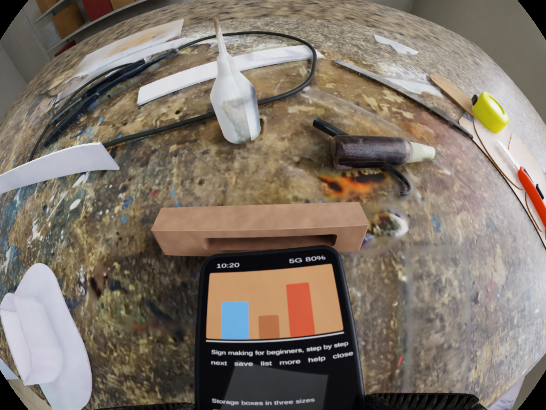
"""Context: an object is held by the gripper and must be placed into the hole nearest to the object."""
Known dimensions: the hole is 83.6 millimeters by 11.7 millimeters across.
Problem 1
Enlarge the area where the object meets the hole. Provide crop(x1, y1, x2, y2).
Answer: crop(150, 170, 390, 410)
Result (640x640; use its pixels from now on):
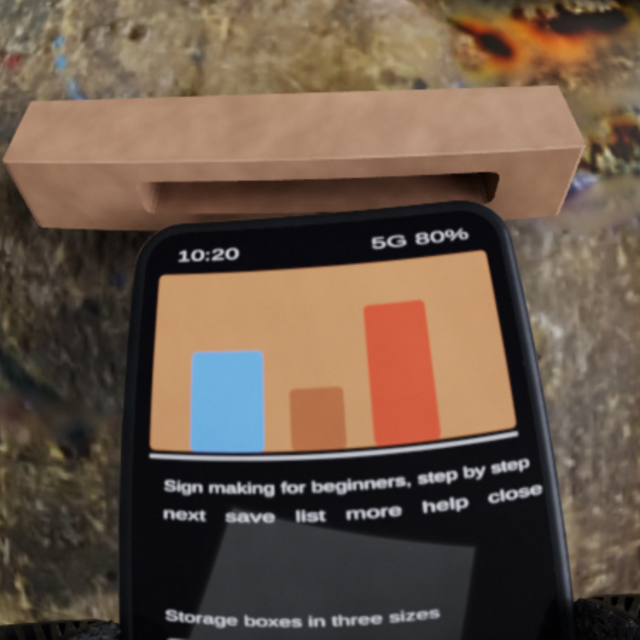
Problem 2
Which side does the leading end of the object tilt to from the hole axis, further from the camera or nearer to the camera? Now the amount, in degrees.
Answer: 10° nearer
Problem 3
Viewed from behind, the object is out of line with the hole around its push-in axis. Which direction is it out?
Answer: Counterclockwise
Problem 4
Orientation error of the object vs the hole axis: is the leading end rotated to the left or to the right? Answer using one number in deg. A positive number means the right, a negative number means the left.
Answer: -2
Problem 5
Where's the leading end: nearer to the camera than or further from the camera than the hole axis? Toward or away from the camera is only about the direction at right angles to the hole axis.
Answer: Further
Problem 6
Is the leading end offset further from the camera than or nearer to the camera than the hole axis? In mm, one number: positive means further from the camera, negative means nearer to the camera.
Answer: 2
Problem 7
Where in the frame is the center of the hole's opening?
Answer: (317, 196)
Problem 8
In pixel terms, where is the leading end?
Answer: (319, 220)
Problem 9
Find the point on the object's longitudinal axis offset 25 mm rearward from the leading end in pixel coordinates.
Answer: (325, 328)
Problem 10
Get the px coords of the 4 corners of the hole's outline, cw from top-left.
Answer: (133, 181), (501, 170), (492, 203), (145, 213)
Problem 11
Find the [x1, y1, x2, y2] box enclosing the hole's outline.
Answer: [133, 170, 501, 213]
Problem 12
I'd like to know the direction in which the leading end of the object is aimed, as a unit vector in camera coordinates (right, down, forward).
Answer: [-0.05, -0.77, 0.64]
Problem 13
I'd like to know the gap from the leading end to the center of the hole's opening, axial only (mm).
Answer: 6
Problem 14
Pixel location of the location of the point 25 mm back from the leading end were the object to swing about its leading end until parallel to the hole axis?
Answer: (321, 319)
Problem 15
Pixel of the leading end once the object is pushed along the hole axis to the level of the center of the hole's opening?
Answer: (318, 200)
